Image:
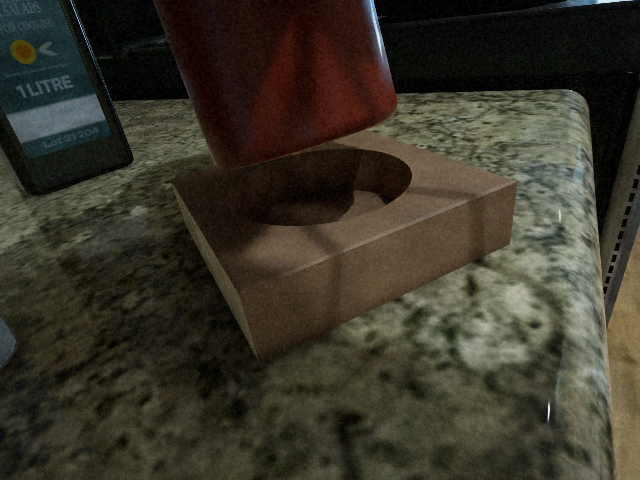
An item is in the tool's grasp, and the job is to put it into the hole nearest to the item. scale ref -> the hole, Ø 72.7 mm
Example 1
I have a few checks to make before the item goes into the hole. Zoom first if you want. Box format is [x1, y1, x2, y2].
[120, 0, 460, 340]
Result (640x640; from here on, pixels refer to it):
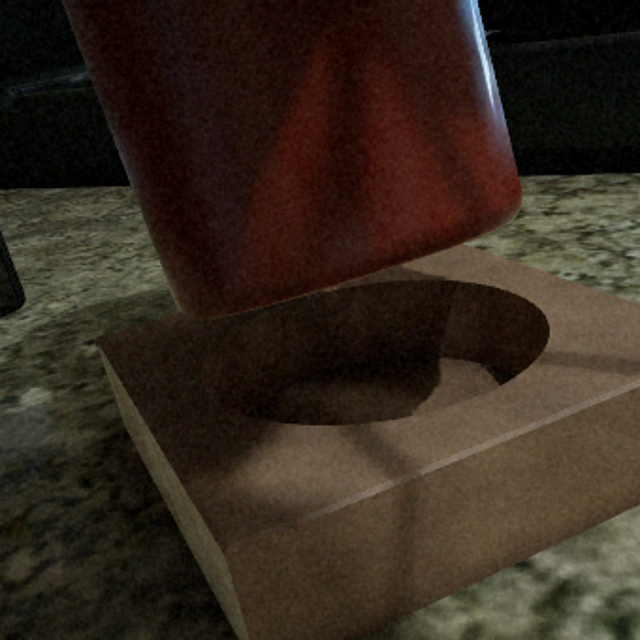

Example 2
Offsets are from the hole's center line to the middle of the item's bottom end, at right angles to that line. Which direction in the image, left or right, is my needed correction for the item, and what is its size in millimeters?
Right, 1.8 mm

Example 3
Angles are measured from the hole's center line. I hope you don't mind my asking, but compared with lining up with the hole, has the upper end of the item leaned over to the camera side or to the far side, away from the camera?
Far side

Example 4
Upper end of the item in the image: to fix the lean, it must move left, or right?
right

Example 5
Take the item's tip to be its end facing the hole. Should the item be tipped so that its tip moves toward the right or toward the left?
Its tip should move toward the left.
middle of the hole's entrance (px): [373, 339]
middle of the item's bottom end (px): [354, 270]
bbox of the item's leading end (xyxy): [193, 219, 519, 324]
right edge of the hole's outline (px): [544, 314]
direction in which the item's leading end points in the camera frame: [0.29, 0.92, 0.28]
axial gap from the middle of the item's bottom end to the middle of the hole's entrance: 14.4 mm
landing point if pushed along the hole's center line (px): [363, 335]
